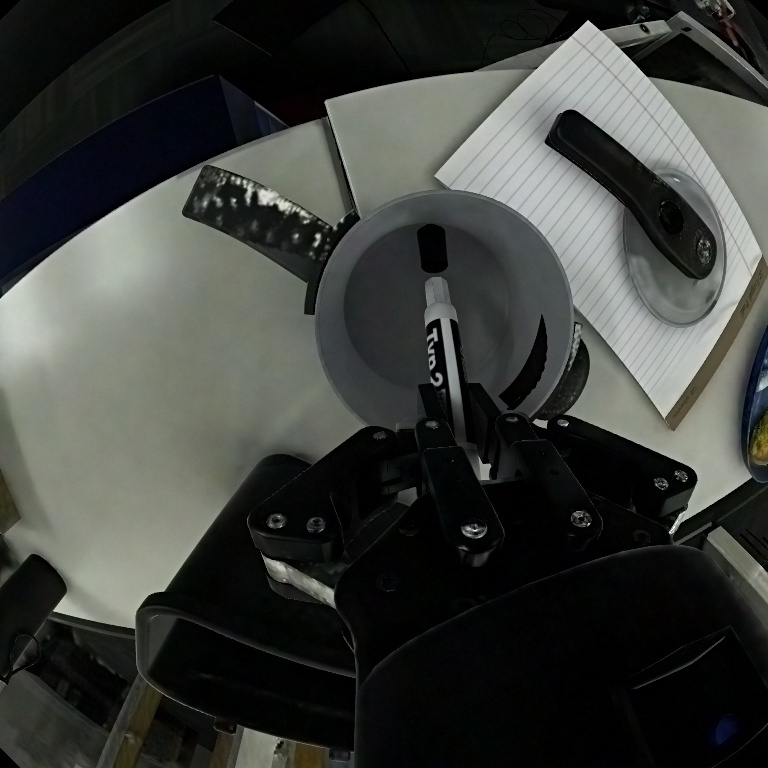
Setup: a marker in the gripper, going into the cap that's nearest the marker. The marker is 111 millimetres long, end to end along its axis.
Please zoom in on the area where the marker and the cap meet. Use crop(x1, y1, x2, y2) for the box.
crop(340, 210, 480, 350)
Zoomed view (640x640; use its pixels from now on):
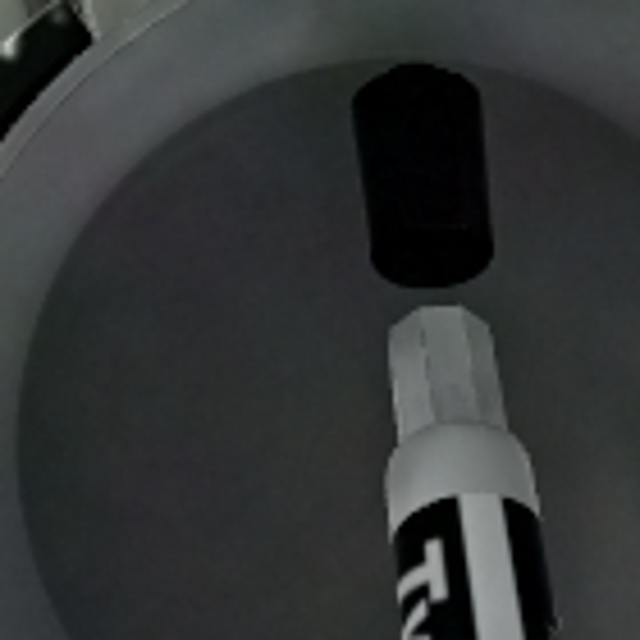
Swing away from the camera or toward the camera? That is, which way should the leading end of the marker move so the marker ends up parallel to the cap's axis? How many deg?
Toward, 13 degrees
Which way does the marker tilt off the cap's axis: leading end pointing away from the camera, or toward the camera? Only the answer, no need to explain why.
Away
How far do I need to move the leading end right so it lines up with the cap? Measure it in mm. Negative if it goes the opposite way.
0.5
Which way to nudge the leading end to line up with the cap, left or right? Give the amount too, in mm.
Right, 0.5 mm
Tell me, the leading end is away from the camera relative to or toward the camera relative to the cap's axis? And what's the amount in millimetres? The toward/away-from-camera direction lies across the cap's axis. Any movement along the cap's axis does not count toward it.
Toward, 3.7 mm
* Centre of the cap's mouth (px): (433, 258)
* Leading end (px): (438, 341)
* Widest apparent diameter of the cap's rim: 103 px
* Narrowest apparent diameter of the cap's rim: 55 px
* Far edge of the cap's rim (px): (435, 285)
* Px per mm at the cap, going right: 7.8
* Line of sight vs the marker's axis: 47 degrees
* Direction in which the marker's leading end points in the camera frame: [-0.03, -0.88, 0.46]
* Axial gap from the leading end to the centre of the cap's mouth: 14.6 mm
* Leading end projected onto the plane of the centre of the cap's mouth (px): (427, 242)
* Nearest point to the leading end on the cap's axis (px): (443, 355)
